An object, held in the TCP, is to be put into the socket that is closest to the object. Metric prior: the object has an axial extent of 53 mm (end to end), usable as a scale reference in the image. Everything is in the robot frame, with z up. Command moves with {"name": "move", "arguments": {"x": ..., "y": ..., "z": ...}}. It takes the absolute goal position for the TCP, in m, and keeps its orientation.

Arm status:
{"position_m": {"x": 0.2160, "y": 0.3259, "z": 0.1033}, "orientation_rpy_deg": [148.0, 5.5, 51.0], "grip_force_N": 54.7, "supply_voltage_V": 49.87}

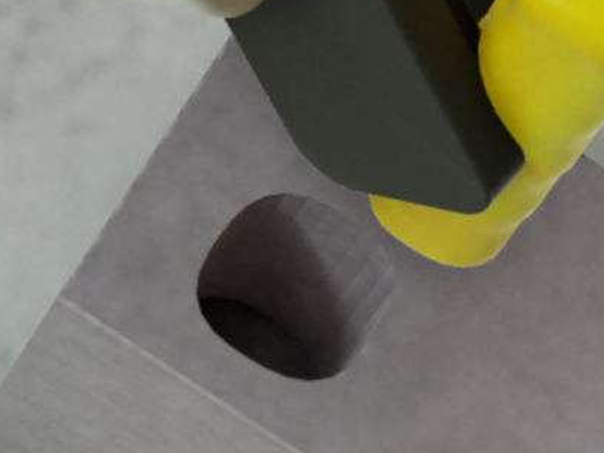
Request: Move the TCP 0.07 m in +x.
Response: {"name": "move", "arguments": {"x": 0.2860, "y": 0.3259, "z": 0.1033}}
